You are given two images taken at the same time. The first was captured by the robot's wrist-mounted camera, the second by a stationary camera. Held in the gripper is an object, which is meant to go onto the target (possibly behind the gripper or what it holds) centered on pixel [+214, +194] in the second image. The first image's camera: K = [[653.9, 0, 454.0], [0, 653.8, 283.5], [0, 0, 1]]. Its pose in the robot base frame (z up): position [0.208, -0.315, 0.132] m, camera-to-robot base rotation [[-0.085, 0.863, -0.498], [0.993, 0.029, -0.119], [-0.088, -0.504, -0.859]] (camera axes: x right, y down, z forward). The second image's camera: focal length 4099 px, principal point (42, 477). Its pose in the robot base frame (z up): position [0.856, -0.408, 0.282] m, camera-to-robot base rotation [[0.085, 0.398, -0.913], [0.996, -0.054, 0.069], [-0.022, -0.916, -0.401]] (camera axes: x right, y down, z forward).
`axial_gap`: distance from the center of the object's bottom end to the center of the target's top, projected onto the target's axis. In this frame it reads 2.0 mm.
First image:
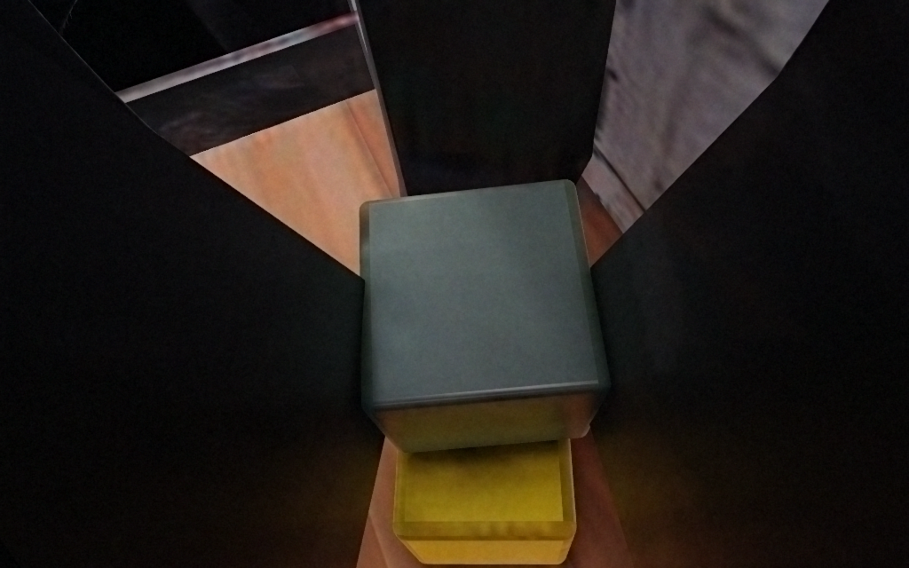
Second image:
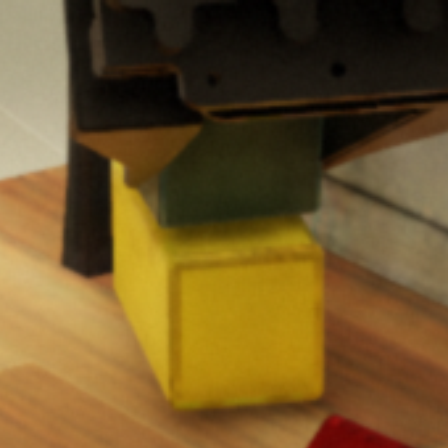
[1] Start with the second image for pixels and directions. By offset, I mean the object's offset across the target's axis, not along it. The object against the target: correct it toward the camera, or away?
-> away
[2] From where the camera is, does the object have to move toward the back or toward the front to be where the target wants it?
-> back
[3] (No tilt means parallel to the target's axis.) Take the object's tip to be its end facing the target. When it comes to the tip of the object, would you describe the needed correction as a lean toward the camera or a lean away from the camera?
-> Toward
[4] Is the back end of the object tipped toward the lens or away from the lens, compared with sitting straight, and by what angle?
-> Toward the lens, 6°
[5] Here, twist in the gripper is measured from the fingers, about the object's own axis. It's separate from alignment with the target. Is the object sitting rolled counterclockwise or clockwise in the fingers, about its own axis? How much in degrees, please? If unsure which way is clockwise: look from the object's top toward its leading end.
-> 2 degrees counterclockwise
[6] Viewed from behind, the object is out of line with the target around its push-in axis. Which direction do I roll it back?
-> Clockwise
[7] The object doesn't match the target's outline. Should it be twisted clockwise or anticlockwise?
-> clockwise
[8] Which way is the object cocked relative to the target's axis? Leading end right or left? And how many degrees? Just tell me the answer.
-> 1 degree left
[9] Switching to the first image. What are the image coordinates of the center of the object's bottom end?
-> (483, 357)
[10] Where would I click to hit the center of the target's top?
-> (481, 350)
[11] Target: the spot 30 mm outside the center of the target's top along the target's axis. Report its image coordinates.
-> (469, 255)
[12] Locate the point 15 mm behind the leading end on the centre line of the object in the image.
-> (478, 325)
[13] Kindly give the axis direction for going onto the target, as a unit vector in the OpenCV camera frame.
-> [0.09, 0.50, 0.86]
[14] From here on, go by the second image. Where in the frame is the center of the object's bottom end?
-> (218, 188)
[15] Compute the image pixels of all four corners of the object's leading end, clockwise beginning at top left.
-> (117, 163), (275, 146), (322, 214), (159, 232)
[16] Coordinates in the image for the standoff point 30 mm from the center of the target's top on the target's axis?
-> (213, 34)
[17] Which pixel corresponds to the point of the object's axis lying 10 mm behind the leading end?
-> (219, 137)
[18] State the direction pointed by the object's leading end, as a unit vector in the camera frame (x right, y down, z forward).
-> [0.00, 0.87, 0.49]
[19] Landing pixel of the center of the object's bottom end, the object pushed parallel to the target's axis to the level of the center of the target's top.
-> (218, 198)
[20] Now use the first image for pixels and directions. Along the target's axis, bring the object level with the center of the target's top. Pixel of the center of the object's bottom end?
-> (484, 362)
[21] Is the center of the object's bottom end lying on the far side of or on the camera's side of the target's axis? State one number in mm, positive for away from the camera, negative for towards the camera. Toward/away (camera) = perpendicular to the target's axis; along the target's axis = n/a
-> -2.3
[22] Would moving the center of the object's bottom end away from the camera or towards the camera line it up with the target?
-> Away
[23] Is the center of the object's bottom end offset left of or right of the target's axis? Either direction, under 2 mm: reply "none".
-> none
